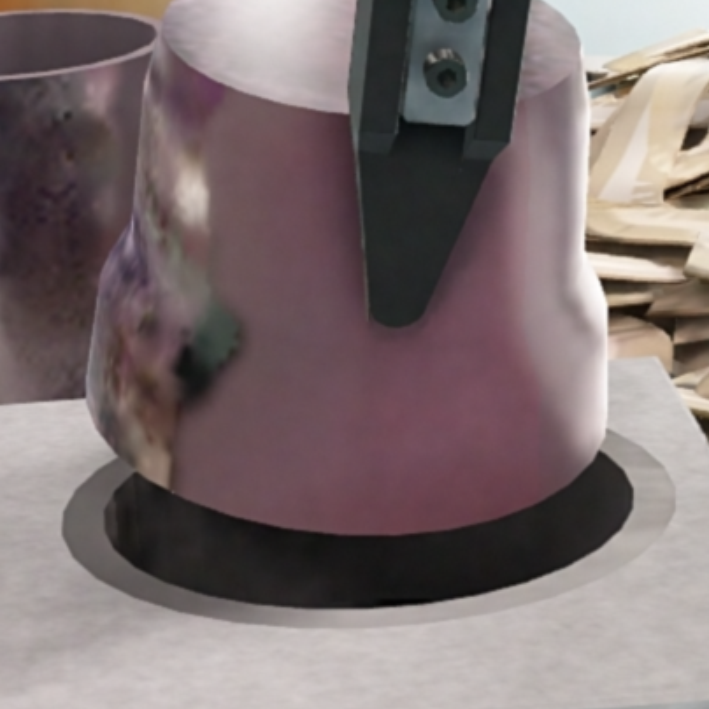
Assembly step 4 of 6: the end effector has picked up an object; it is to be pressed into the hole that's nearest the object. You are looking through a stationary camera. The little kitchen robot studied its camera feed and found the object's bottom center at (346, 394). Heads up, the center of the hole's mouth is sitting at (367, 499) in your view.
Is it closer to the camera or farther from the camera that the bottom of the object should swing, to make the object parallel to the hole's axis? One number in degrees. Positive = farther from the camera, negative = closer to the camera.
-10

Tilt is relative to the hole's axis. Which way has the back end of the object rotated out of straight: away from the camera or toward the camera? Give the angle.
Toward the camera, 10°

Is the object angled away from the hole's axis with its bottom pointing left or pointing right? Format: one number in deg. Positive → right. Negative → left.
-6

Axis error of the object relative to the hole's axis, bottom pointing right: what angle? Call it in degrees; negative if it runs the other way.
-6

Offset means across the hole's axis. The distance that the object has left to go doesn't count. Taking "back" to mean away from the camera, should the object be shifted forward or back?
forward

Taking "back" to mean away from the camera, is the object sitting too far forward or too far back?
too far back

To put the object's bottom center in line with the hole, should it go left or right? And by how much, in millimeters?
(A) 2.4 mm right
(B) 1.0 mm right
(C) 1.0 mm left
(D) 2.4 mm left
A

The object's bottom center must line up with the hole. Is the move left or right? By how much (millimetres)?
right, 2.4 mm
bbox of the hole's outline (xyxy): [103, 409, 633, 609]
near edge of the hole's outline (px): (373, 609)
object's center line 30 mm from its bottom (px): (358, 222)
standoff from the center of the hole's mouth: 17.1 mm
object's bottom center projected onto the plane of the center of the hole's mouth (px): (352, 494)
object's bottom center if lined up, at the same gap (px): (362, 399)
